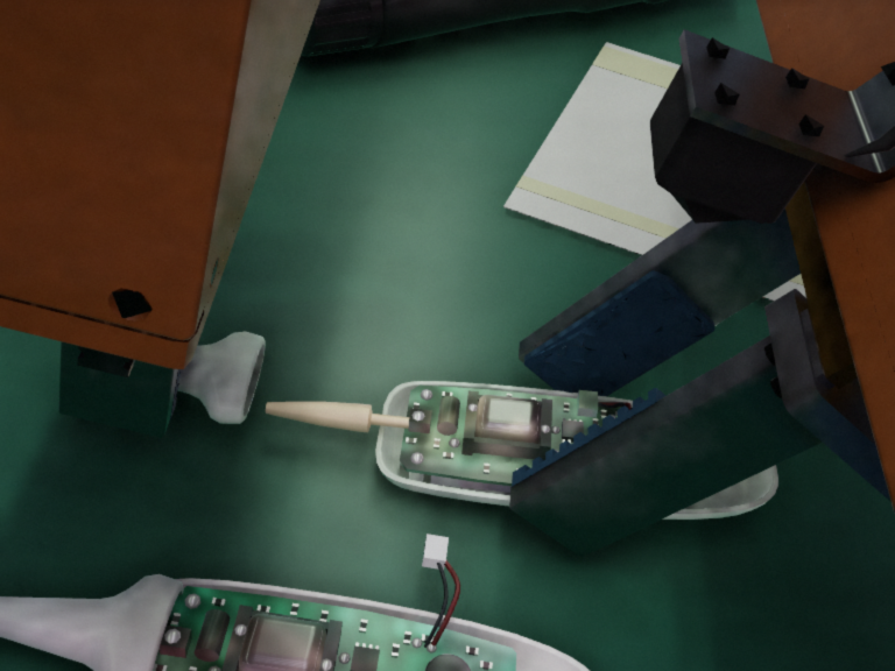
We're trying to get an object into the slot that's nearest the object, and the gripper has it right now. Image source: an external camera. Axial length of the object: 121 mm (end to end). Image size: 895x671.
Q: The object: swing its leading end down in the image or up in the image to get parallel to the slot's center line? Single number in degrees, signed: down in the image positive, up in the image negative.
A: -3.1
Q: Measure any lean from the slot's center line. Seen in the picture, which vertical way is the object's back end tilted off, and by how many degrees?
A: Up, 3.1°
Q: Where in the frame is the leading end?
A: [266, 407]
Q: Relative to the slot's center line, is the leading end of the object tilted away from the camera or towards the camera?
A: Away
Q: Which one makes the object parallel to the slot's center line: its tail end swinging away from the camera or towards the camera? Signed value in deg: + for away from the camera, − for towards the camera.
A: 3.5
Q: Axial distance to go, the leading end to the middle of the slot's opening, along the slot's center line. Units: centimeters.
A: 0.4 cm
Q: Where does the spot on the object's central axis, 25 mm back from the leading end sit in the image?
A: [371, 419]
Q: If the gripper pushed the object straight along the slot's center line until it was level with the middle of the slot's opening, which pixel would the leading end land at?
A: [248, 404]
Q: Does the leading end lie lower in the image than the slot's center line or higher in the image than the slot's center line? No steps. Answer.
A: Lower
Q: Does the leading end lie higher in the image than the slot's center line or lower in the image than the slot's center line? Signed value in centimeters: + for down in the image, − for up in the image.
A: 0.6
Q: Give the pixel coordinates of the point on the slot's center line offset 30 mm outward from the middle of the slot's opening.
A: [378, 399]
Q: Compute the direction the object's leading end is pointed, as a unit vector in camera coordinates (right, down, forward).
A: [-0.99, -0.10, 0.03]
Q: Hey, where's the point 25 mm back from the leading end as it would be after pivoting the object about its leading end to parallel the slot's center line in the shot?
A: [371, 424]
